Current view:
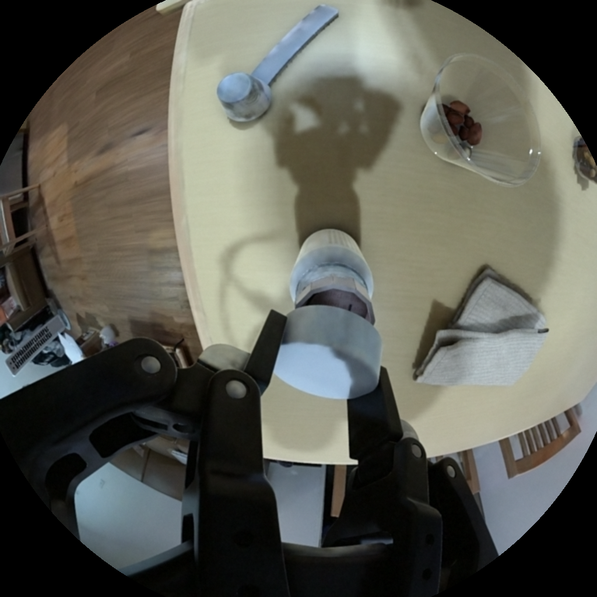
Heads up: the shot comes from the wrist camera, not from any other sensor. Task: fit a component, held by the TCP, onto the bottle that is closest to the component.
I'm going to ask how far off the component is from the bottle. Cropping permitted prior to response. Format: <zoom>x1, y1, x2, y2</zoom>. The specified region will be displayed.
<zoom>240, 240, 420, 420</zoom>
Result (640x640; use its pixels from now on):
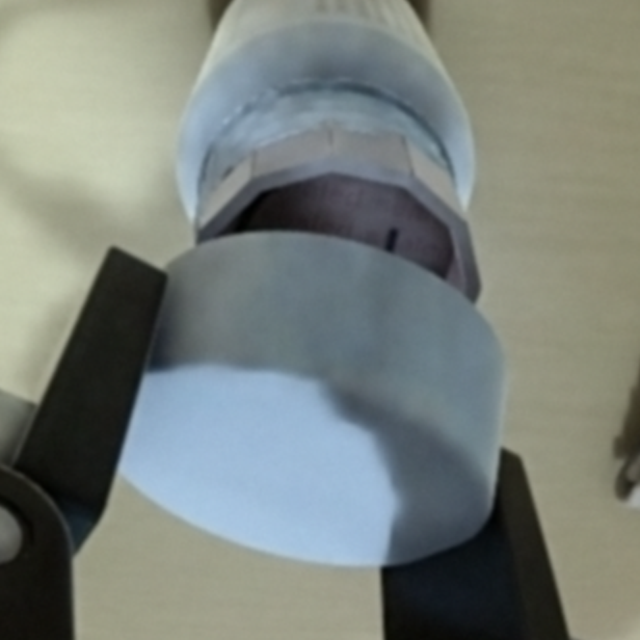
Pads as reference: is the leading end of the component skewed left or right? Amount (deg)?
0°
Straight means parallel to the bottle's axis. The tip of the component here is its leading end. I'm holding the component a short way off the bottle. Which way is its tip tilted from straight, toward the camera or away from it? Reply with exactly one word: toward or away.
toward
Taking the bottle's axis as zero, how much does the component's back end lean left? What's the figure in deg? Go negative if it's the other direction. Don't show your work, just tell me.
13
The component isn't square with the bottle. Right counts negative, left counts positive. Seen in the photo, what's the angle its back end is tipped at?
13°
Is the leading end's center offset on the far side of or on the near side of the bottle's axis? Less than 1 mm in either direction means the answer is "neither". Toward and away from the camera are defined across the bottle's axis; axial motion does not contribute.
far side
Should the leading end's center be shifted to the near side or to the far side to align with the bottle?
near side
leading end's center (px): (319, 362)
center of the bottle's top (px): (334, 293)
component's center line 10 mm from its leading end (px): (300, 434)
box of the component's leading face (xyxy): [143, 229, 507, 456]
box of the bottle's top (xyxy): [187, 156, 482, 405]
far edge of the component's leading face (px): (332, 453)
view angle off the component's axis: 56°
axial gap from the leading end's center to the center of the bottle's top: 11 mm
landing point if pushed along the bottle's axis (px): (319, 308)
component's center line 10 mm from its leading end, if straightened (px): (319, 420)
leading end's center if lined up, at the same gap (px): (337, 347)
